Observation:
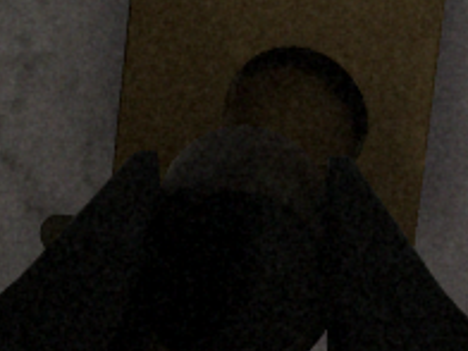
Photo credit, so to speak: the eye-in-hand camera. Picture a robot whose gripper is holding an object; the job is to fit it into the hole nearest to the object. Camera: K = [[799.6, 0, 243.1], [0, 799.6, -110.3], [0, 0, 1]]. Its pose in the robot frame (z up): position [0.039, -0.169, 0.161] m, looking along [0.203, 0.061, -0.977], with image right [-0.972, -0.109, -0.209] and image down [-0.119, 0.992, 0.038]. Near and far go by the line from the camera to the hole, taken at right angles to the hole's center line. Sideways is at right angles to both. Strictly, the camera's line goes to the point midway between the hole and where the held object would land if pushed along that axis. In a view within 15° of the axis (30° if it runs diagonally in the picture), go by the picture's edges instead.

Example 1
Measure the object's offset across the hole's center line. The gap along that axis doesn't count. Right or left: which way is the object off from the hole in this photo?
It's off to the left.
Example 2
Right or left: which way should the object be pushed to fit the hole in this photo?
It should be pushed to the right.
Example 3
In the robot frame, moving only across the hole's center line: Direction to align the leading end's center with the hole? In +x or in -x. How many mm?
2.0 mm -x
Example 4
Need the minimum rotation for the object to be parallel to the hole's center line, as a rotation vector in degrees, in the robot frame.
[-2, 10, 0]
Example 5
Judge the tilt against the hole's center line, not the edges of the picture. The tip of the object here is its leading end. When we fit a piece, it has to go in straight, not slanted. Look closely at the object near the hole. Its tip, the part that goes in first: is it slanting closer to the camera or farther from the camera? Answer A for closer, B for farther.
B
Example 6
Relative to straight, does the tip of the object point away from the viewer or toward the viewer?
away
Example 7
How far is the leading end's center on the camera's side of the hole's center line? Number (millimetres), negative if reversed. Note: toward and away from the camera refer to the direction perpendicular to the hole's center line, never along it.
-3.3
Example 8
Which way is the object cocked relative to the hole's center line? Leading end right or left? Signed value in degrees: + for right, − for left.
-8.5
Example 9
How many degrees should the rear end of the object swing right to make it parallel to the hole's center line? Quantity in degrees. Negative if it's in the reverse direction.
-8.5
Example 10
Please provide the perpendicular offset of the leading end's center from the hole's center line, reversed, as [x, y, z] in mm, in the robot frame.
[-2.0, -2.8, 0.0]
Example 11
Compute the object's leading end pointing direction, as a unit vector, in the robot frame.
[0.17, 0.03, -0.99]
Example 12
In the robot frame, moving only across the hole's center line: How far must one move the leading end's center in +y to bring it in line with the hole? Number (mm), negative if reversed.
-2.8
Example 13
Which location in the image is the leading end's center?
[243, 208]
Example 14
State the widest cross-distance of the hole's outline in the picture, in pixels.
149
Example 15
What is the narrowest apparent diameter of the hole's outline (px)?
139
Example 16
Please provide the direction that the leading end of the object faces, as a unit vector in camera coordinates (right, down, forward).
[0.04, -0.02, 1.00]
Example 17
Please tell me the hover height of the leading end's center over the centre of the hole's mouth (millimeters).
32.4
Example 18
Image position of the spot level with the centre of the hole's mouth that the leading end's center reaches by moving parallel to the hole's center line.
[281, 132]
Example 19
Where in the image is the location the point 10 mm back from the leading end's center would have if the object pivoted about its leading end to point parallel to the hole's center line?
[227, 242]
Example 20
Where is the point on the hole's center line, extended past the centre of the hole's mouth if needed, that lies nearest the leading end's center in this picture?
[259, 192]
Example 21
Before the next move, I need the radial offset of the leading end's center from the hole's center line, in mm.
3.4
